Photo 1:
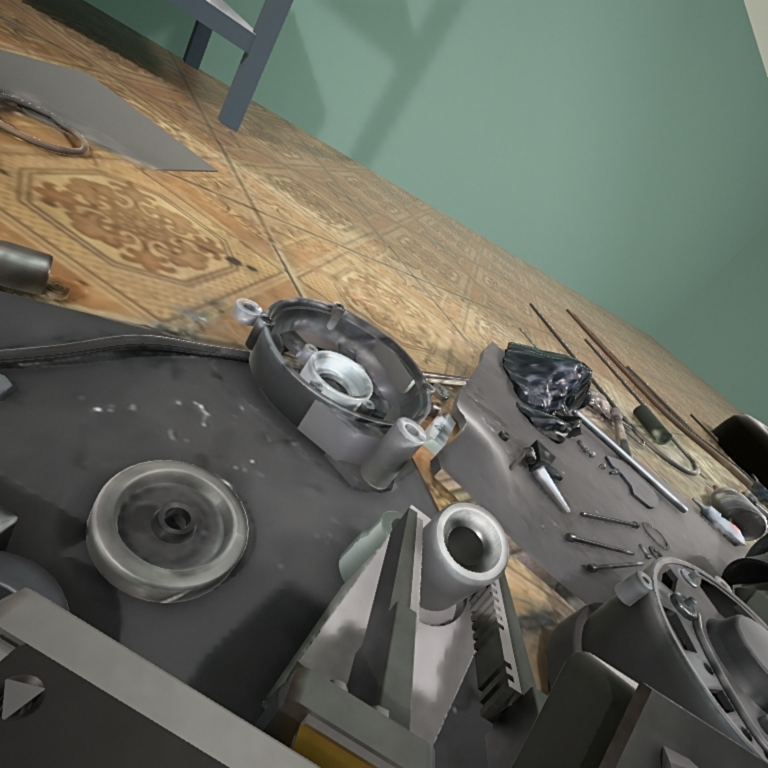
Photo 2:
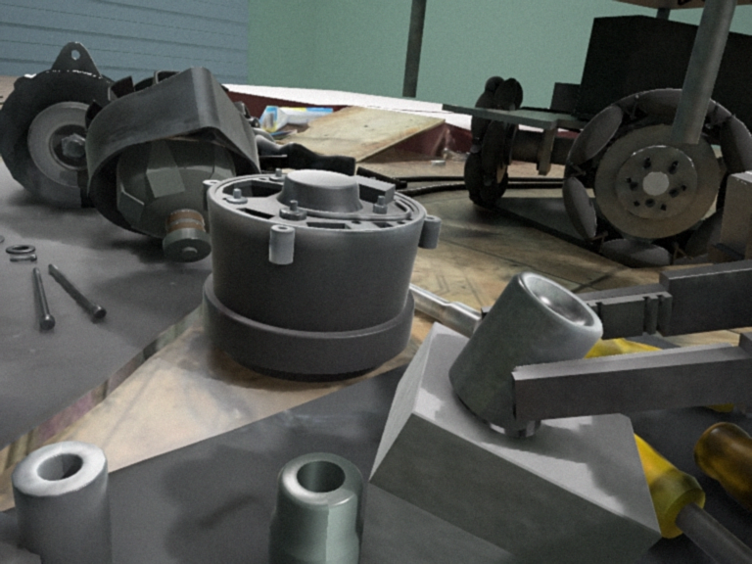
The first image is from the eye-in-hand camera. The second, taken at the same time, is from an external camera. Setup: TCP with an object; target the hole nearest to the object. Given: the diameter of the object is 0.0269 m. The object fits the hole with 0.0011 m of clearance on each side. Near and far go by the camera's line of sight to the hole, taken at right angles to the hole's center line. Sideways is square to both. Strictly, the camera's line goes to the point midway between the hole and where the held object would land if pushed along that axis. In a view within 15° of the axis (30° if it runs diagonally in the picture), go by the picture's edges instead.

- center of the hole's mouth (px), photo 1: (431, 584)
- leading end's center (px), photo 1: (431, 572)
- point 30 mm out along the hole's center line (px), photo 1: (463, 550)
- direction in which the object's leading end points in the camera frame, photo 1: [-0.31, 0.60, 0.74]
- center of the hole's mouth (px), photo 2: (496, 397)
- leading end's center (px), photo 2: (489, 394)
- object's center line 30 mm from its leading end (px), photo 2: (549, 314)
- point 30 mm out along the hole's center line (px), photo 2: (551, 320)
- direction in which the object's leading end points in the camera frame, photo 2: [-0.45, 0.79, 0.42]
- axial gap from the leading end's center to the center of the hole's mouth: 1 mm
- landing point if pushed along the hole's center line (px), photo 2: (487, 397)
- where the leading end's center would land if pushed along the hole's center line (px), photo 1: (429, 573)

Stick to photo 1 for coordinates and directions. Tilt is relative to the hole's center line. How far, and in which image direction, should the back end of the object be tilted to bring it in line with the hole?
5° to the left

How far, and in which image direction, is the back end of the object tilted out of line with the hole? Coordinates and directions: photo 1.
5° to the right

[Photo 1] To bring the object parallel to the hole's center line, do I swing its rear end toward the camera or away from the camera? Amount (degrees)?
away, 2°

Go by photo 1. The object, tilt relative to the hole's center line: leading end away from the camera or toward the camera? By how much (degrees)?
away, 2°

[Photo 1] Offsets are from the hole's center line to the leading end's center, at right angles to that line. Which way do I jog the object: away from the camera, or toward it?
toward

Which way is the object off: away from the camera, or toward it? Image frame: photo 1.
away

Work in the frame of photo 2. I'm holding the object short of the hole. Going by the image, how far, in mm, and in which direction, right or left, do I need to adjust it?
2 mm, right

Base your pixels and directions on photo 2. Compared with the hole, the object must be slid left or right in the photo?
Right
